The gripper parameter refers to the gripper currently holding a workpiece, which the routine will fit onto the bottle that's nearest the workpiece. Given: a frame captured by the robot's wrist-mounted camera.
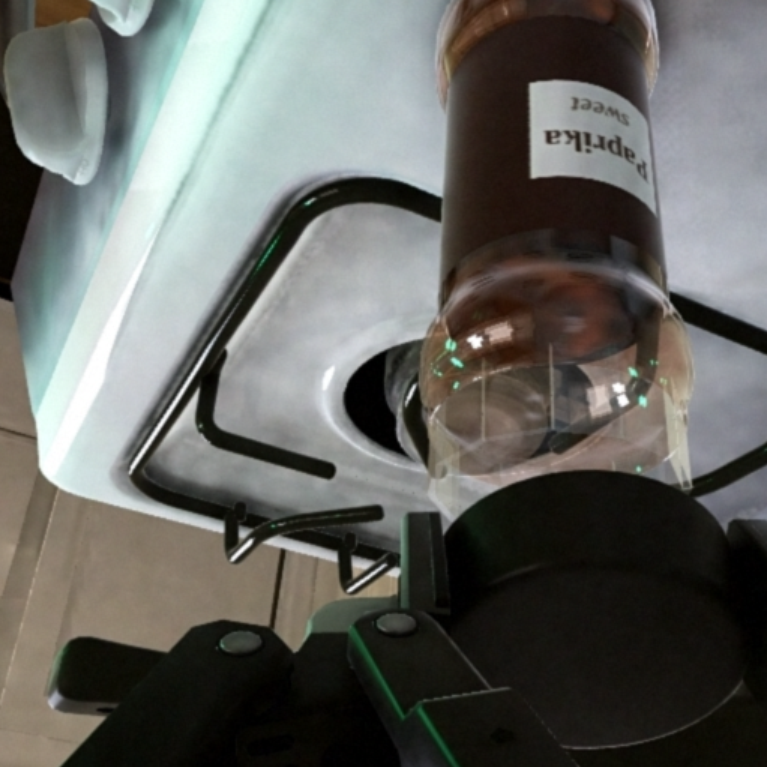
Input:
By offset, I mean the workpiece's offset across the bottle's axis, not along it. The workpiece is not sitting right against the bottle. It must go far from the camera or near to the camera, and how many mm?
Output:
Near to the camera, by 9.0 mm.
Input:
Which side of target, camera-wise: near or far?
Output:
Far.
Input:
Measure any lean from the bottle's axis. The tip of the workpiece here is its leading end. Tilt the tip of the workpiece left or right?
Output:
Right
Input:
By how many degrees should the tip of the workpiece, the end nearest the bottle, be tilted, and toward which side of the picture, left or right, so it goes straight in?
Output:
4° to the right
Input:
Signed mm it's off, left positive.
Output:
-3.3 mm
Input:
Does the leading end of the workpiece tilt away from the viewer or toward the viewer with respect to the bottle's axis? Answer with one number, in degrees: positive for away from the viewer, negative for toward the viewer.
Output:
18
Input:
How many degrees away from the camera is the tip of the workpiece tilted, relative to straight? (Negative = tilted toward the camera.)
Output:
18°
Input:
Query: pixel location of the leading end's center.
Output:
[578, 574]
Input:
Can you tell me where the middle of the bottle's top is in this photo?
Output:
[555, 492]
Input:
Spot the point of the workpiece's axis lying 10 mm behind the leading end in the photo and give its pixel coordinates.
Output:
[584, 621]
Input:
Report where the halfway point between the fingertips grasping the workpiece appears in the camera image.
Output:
[576, 562]
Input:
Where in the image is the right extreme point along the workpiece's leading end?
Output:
[731, 567]
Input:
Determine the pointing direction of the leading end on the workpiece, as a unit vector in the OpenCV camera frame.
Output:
[0.08, -0.66, 0.75]
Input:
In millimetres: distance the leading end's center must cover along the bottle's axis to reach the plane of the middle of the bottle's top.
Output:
11.3 mm
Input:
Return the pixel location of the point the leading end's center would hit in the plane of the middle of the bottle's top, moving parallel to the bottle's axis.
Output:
[575, 514]
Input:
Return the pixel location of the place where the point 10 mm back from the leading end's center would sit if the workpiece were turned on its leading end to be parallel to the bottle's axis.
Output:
[580, 630]
